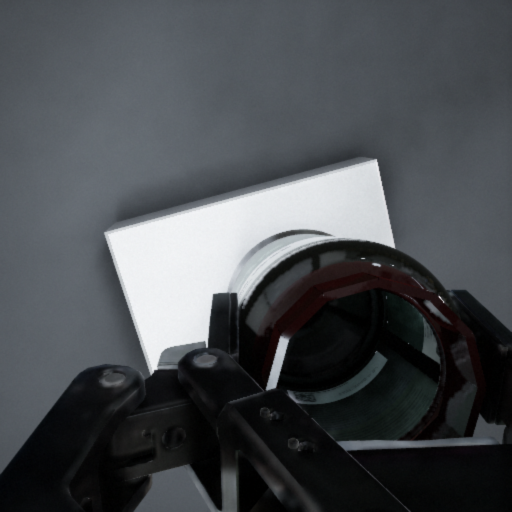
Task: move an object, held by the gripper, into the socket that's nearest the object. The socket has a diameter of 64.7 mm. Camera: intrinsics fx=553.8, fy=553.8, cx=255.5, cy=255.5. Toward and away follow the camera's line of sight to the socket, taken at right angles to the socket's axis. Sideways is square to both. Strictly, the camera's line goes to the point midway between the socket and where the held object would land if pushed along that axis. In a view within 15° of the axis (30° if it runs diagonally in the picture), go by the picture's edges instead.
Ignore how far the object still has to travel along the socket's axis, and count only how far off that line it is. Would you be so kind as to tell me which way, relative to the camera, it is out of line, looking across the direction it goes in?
Away from the camera
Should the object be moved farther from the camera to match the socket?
No
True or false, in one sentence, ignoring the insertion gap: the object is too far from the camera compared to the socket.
True, it is too far from the camera.
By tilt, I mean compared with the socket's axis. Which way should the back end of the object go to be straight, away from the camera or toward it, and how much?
Away from the camera, 8 degrees.
